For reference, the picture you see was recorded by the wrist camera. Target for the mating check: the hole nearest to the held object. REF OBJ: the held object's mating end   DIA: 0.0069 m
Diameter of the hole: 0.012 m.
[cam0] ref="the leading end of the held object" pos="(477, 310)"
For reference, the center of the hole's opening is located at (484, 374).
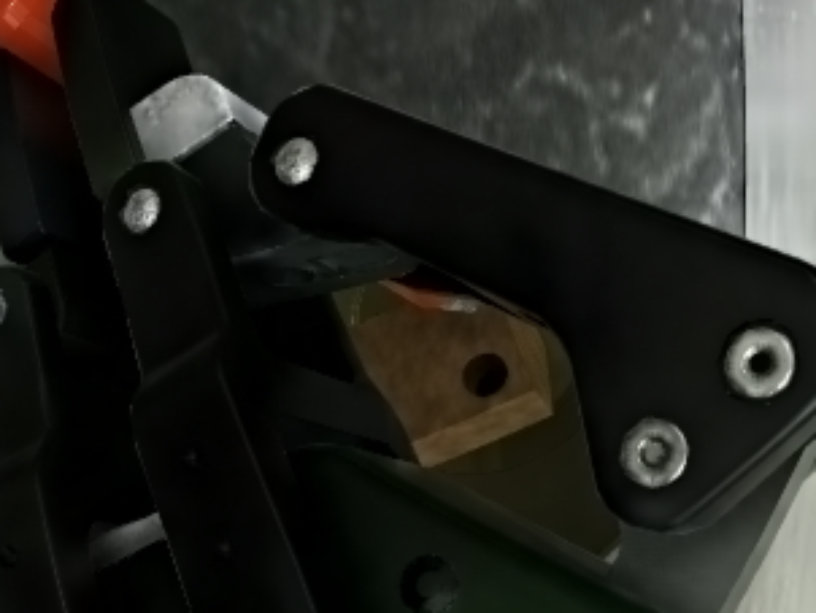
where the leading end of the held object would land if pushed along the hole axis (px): (509, 353)
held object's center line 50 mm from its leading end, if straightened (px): (404, 209)

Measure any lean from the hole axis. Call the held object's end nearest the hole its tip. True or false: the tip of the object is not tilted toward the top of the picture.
False
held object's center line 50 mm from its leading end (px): (370, 241)
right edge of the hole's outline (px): (507, 369)

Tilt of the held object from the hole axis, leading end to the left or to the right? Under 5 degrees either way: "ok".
right

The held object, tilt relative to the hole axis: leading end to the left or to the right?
right

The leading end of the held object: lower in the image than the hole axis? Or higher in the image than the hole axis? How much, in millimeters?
higher, 4.3 mm
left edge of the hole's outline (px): (462, 379)

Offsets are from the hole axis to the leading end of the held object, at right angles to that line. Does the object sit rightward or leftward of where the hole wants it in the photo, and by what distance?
Rightward, 6.9 mm

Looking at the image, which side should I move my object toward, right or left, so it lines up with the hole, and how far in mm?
Left, 6.9 mm
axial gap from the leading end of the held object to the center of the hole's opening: 28.6 mm
